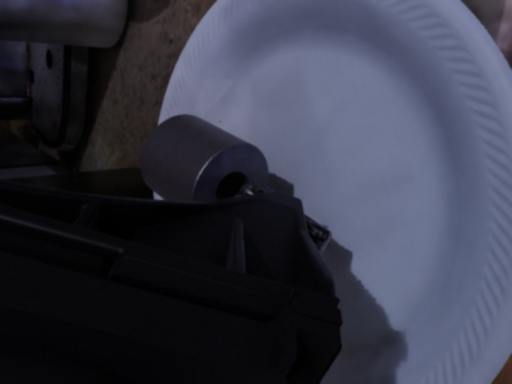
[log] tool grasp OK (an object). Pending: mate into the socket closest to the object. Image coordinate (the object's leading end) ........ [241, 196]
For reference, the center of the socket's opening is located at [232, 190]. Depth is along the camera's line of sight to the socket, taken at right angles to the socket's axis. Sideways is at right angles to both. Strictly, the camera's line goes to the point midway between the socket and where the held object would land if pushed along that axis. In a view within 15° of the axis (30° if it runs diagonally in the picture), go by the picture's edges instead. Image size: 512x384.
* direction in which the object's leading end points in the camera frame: [-0.80, -0.51, 0.30]
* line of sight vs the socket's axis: 47 degrees
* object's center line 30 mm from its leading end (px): [304, 237]
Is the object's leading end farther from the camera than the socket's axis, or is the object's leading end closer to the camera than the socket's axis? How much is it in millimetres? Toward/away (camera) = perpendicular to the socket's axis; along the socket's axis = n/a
0.0 mm
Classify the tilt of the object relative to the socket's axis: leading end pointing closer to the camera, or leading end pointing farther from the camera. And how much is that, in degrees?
closer, 23 degrees
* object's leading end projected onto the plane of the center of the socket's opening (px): [232, 190]
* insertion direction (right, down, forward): [-0.65, -0.40, 0.64]
